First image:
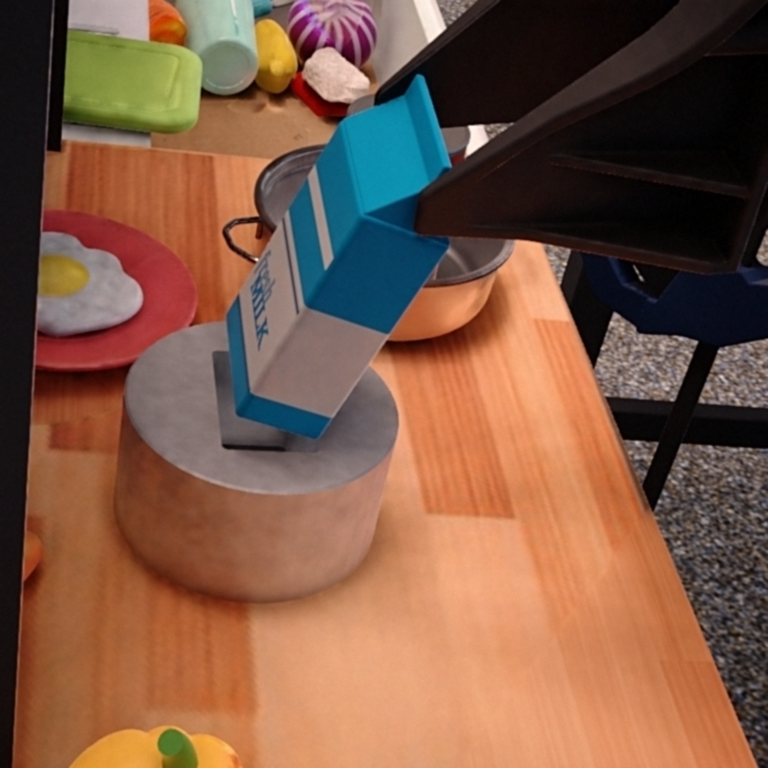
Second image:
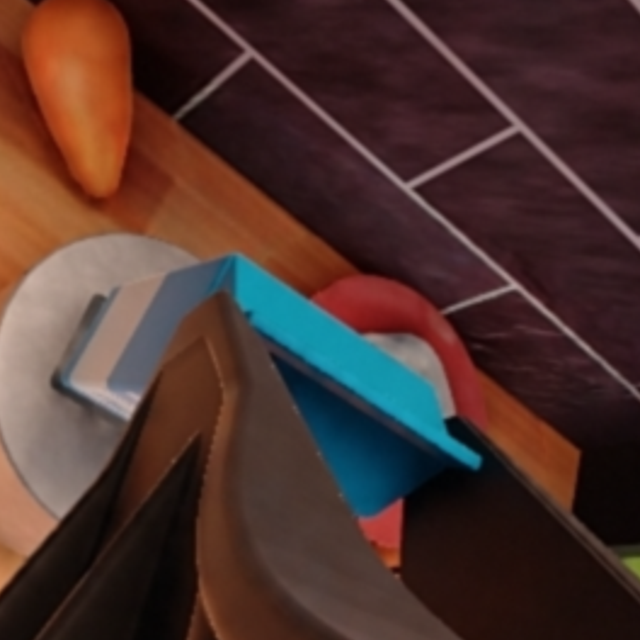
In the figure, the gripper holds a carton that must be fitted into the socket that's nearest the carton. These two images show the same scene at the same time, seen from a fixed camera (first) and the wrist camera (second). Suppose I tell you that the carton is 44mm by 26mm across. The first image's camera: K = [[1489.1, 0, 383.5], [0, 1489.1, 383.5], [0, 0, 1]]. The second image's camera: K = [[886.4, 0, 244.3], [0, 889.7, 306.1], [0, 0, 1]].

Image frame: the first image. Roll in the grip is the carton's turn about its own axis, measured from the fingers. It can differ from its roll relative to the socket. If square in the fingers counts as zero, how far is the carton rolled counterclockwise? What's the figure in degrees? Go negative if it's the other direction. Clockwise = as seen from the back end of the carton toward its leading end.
-5
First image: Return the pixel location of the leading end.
(269, 377)
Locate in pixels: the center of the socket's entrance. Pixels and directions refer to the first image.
(263, 399)
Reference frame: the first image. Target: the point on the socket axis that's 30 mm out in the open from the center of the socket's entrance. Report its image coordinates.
(278, 315)
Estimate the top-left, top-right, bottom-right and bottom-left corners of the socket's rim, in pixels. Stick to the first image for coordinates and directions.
(211, 350), (302, 355), (320, 453), (221, 449)
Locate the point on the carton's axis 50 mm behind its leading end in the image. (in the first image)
(352, 248)
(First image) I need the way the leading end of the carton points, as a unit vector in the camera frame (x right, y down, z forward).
[-0.48, 0.69, 0.54]
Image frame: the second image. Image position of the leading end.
(164, 379)
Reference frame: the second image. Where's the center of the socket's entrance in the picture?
(148, 385)
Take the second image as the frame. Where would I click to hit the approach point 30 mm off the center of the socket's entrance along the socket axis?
(215, 356)
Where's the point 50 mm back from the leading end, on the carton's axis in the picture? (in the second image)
(248, 385)
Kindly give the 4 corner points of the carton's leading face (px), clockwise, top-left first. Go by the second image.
(113, 283), (262, 377), (213, 471), (57, 381)
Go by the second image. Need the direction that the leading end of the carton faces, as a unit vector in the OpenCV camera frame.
[-0.39, 0.05, 0.92]
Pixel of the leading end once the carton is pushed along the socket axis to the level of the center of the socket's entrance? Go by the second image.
(147, 386)
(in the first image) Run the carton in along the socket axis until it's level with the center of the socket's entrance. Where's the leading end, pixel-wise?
(265, 400)
